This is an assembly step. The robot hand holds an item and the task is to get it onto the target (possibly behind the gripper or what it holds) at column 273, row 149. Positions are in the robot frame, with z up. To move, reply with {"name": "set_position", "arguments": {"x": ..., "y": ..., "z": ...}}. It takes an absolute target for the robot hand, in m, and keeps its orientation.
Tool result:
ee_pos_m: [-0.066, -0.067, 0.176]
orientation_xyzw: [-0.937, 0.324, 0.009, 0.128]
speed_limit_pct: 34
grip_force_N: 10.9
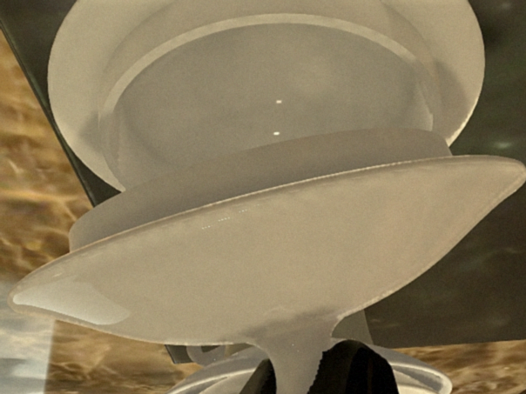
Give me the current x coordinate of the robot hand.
-0.066 m

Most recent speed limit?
34%
